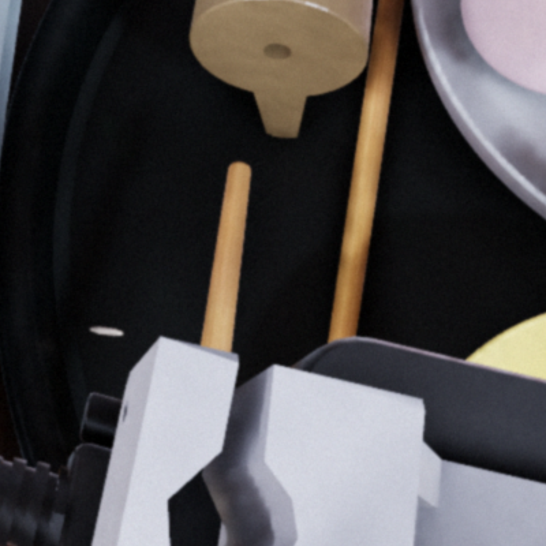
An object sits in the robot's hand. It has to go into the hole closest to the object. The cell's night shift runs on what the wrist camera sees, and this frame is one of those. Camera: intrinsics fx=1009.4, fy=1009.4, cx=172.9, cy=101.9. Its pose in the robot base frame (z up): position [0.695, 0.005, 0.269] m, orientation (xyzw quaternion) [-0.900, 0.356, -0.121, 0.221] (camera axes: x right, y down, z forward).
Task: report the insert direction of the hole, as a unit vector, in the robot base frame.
[0.80, 0.60, 0.00]
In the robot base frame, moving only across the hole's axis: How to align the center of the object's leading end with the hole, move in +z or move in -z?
+z
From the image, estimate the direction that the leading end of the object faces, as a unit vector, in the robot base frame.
[0.79, 0.59, -0.13]
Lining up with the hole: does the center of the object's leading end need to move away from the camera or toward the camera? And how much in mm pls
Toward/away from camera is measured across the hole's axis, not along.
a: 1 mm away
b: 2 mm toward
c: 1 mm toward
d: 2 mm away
b
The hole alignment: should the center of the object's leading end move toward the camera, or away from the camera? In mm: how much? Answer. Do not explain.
toward, 2 mm
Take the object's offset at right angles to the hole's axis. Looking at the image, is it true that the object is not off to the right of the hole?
Yes
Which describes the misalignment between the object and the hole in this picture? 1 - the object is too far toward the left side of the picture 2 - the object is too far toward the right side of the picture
1
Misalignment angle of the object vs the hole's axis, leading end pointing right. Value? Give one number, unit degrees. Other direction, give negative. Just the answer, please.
-1
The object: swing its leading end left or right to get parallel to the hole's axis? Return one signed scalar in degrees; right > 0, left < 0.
1
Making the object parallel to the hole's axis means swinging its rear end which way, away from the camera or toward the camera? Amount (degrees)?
away, 7 degrees
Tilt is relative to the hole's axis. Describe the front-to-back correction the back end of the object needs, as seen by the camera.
Leaning away from the camera
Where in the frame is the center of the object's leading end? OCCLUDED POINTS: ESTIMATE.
[240, 166]
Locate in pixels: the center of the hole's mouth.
[277, 51]
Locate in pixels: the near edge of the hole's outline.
[278, 43]
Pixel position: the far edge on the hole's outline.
[276, 59]
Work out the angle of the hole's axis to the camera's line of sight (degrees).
57 degrees
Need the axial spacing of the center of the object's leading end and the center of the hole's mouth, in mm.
33 mm
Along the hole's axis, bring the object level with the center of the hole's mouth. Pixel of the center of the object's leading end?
[256, 53]
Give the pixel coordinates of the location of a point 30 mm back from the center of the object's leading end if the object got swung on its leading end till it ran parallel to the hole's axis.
[223, 282]
